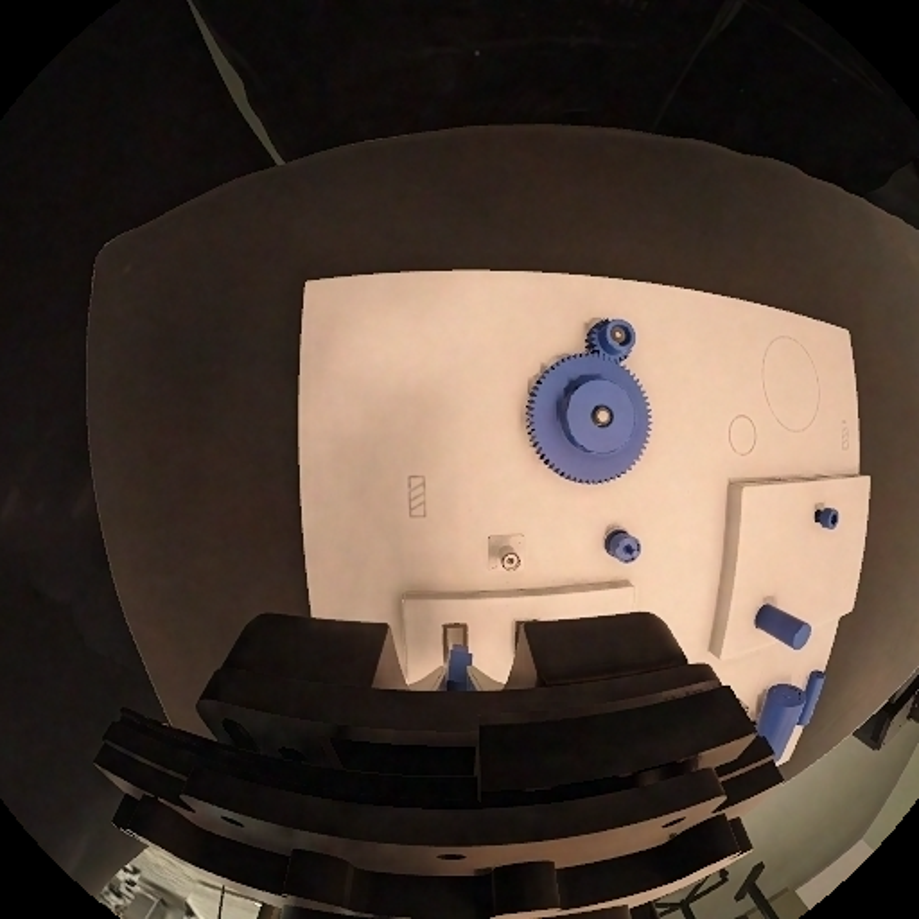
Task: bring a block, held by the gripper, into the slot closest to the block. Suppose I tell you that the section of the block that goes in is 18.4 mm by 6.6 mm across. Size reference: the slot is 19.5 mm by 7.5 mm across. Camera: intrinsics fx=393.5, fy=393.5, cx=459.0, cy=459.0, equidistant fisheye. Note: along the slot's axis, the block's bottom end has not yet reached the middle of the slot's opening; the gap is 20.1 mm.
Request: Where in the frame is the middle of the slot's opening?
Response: (455, 645)

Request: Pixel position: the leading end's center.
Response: (455, 662)

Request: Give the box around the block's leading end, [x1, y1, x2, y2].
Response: [443, 643, 467, 681]

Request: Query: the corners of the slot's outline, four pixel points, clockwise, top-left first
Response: (447, 628), (462, 627), (463, 661), (448, 661)

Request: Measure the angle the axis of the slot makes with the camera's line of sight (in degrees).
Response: 28.5°

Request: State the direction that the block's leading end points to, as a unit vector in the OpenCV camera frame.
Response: [-0.02, 0.04, 1.00]

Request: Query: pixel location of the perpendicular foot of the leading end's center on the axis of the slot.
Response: (455, 665)

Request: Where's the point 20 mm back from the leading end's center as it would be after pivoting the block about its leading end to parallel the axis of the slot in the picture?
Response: (455, 687)

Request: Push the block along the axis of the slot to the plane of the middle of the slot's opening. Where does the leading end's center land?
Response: (455, 642)

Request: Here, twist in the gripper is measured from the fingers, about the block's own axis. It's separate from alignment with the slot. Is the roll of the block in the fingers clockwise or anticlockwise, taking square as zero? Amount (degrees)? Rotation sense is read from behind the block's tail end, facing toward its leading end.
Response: Clockwise, 12.6°

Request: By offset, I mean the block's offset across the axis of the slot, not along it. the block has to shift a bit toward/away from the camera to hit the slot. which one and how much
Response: away, 1.7 mm

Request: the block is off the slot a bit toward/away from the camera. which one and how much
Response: toward, 1.7 mm

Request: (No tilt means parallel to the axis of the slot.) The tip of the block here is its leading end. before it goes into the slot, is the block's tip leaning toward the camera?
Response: no

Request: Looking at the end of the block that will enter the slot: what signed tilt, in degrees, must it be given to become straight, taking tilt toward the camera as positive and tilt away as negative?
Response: 4.0°

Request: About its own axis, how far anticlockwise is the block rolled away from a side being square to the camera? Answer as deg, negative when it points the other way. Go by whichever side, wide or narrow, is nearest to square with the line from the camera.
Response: -13.6

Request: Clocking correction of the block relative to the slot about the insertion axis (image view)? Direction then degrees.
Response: CCW 13.7 deg

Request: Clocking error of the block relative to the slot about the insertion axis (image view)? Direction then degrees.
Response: CW 13.7 deg

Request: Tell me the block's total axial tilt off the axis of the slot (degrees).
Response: 4.0°

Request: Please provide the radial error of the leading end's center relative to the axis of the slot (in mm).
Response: 1.7 mm
